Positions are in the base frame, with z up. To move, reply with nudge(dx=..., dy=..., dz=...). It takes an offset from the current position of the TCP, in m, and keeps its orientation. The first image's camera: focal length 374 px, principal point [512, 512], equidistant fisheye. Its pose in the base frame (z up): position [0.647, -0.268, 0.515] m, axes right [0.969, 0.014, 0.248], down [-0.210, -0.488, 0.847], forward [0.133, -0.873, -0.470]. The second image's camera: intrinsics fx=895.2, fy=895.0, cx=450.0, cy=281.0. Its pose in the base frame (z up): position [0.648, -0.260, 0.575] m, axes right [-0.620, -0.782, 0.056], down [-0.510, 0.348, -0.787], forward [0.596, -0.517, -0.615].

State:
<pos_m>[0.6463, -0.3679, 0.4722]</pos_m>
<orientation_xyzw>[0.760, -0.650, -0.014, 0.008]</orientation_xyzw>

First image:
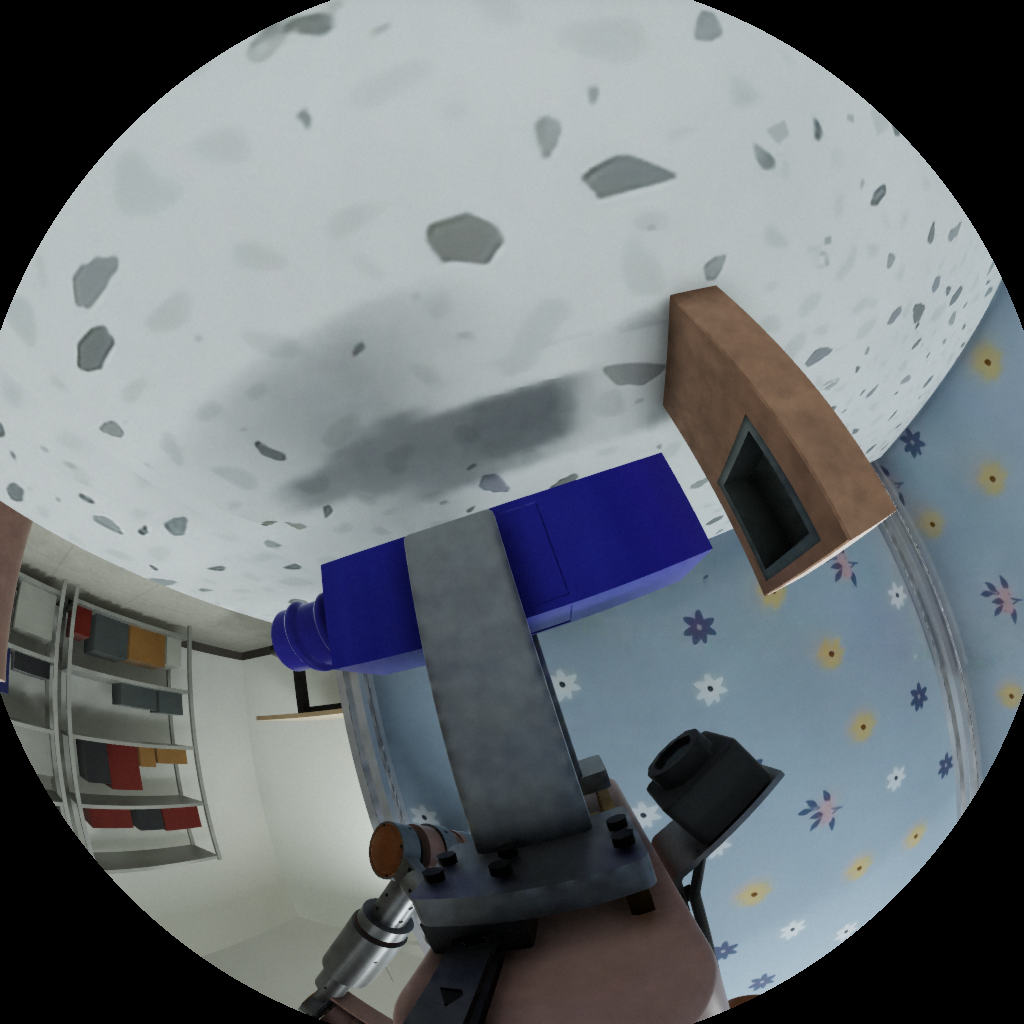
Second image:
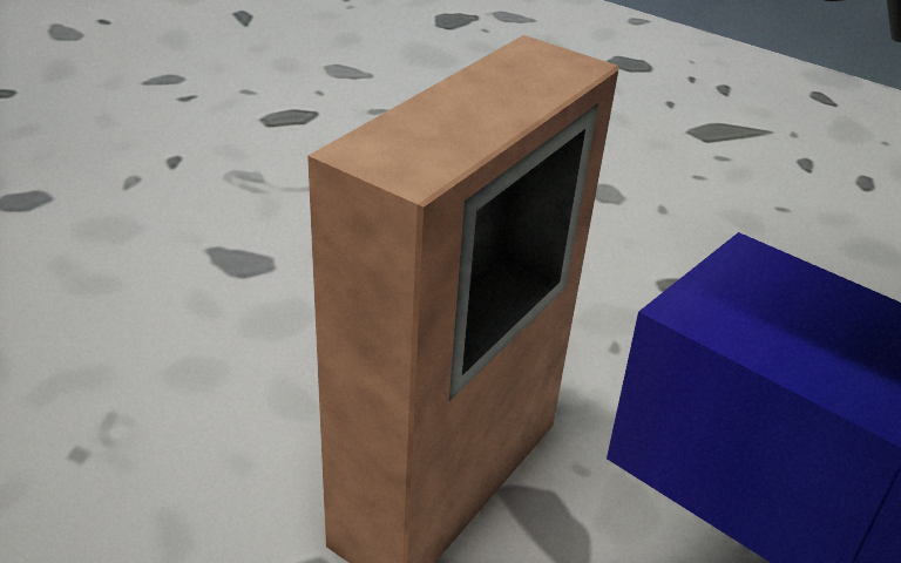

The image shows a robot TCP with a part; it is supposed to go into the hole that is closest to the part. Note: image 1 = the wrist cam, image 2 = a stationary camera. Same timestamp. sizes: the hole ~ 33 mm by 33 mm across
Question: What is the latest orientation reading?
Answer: [0.760, -0.650, -0.014, 0.008]
